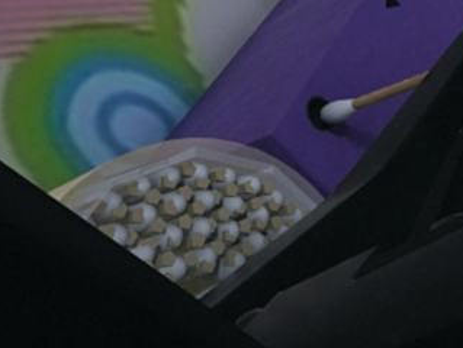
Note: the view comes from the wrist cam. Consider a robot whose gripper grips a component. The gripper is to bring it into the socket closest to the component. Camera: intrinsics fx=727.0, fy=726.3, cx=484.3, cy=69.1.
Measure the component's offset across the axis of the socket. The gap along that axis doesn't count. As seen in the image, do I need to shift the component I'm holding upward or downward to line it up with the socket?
upward

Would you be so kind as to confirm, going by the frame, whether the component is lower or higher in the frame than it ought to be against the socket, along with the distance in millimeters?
Lower, 0.7 mm

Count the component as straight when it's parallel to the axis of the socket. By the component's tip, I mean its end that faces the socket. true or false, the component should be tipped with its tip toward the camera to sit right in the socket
true

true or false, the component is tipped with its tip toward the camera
false

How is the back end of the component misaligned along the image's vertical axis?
Tilted down

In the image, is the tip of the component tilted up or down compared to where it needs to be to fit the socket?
up
